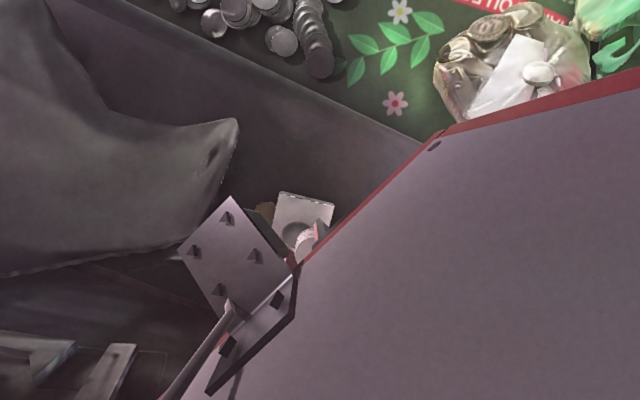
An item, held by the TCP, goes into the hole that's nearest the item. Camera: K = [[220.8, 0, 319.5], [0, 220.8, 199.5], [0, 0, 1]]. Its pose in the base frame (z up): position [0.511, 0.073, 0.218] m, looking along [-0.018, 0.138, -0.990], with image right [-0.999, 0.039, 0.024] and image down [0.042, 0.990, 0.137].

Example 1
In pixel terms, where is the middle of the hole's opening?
(297, 238)
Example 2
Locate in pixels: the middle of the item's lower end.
(312, 244)
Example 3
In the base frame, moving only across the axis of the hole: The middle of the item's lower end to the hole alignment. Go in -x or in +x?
+x
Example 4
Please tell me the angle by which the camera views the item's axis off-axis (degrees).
19.6°
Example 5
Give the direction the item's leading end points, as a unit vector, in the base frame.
[0.02, -0.01, -1.00]
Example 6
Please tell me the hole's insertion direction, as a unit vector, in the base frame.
[0.00, 0.00, -1.00]
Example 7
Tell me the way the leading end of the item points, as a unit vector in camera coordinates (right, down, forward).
[-0.04, -0.14, 0.99]
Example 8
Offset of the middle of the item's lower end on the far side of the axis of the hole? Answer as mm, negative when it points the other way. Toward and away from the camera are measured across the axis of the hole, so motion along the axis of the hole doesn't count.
0.8
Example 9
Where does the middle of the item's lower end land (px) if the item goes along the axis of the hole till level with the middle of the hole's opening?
(312, 241)
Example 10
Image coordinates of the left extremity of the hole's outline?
(279, 235)
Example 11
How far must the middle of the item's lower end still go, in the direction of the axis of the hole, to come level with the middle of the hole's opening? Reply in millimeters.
Hard to tell from this far: about 0 to 16 mm. A closer look would help.
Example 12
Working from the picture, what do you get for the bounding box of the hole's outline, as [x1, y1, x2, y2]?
[280, 221, 314, 254]
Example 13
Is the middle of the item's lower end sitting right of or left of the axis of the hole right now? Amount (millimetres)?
right, 12.6 mm
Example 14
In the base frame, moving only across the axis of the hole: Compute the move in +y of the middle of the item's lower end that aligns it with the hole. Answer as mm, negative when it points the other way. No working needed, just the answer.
-3.1
